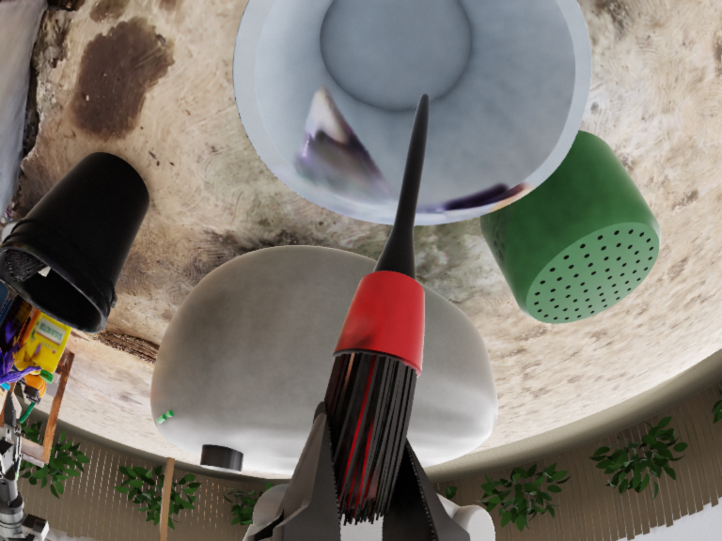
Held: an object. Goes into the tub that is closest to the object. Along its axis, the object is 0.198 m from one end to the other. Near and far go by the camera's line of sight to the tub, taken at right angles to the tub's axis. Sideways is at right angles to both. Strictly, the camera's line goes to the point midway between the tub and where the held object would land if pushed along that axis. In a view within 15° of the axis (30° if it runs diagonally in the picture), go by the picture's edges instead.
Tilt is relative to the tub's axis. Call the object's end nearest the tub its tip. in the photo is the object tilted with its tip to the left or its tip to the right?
right
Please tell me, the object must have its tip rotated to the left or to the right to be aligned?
To the left.
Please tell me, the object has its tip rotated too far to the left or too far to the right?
Too far to the right.
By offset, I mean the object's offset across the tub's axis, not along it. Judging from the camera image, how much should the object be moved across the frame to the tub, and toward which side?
1.1 mm toward the right
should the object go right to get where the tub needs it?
yes
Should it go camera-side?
No.
